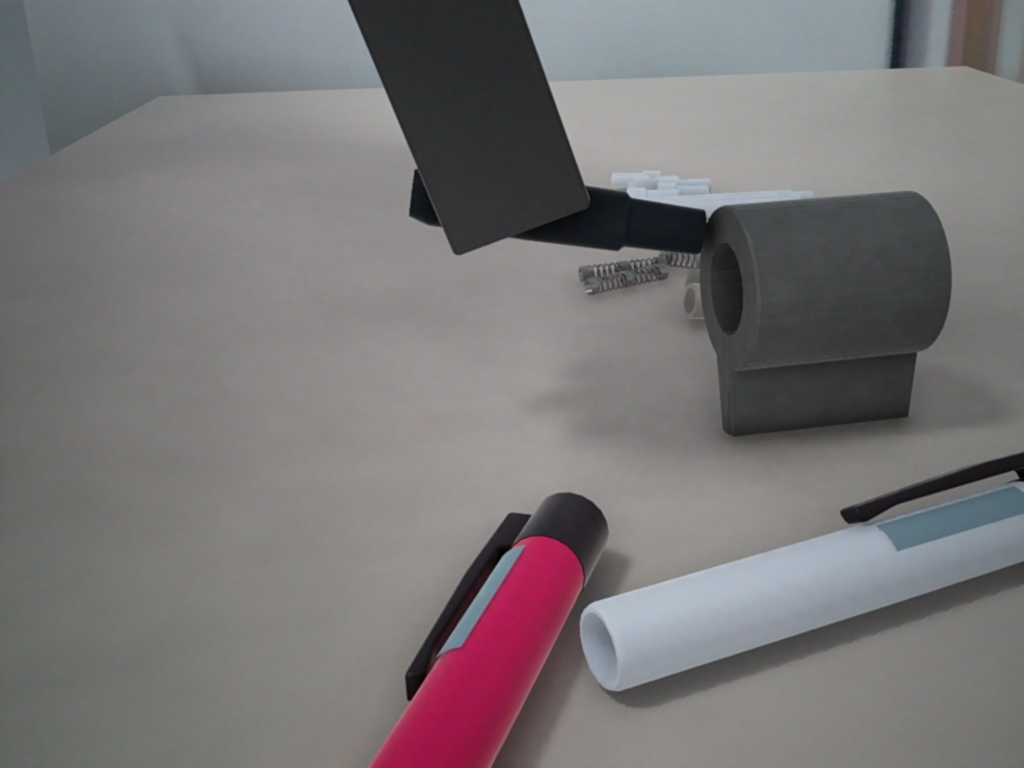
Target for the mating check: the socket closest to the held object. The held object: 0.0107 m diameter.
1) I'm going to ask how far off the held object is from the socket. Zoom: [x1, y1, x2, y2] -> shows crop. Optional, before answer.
[500, 110, 800, 410]
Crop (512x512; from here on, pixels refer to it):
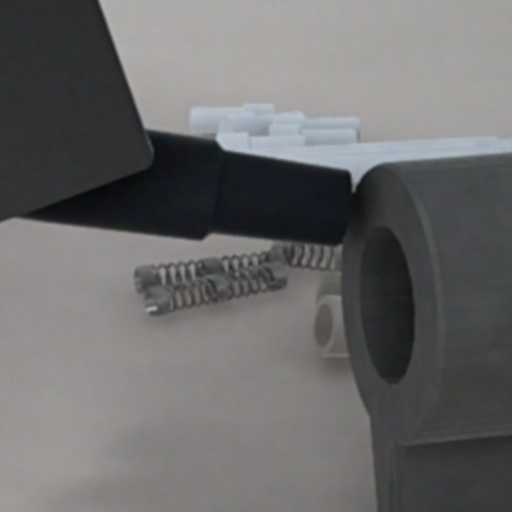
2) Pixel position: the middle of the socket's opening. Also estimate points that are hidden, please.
x=386, y=305
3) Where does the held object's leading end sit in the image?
x=341, y=208
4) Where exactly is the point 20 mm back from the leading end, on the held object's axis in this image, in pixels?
x=149, y=182
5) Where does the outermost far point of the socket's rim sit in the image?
x=359, y=305
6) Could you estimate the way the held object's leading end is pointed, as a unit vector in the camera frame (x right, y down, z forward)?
[0.99, 0.12, 0.11]
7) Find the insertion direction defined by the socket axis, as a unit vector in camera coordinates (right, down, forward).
[0.98, -0.10, 0.16]
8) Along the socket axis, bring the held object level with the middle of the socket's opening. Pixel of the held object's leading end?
x=362, y=206
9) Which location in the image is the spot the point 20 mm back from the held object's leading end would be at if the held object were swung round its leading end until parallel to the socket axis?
x=151, y=224
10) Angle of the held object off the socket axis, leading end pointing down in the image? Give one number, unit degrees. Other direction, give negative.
12
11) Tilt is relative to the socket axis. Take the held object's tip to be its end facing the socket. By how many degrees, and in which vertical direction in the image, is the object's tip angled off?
12° down
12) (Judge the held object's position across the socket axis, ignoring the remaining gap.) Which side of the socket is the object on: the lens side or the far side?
the far side
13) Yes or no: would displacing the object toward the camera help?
Yes
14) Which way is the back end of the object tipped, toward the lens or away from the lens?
Away from the lens
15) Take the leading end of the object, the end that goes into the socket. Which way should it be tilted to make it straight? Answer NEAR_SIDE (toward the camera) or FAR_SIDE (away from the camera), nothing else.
FAR_SIDE
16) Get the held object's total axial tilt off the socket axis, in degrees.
13 degrees
